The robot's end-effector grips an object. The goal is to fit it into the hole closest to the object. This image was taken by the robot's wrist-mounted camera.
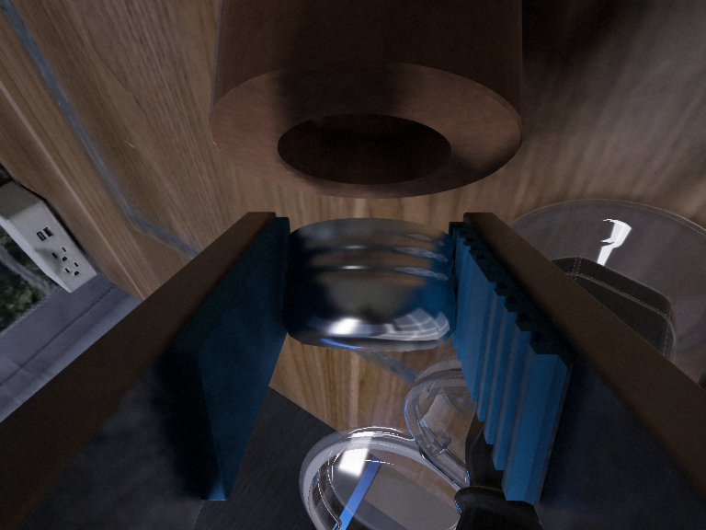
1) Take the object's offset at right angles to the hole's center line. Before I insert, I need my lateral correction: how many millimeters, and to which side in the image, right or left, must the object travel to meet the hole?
1.9 mm, left
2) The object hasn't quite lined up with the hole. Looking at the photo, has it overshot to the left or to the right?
It has overshot to the right.
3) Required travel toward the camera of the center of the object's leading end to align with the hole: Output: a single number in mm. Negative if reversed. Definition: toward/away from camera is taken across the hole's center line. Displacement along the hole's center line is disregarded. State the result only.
2.0
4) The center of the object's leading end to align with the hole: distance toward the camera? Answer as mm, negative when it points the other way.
2.0
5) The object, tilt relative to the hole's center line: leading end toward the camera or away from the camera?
Away
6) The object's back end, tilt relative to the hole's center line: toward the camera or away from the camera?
Toward
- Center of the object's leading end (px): [370, 246]
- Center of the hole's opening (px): [363, 156]
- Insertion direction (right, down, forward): [0.04, -0.99, 0.12]
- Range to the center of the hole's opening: 8.4 cm
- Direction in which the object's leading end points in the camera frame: [0.04, -0.97, 0.23]
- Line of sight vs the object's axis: 74°
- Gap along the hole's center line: 18.4 mm
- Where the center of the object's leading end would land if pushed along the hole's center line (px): [372, 160]
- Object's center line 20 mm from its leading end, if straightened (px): [366, 345]
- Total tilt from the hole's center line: 6°
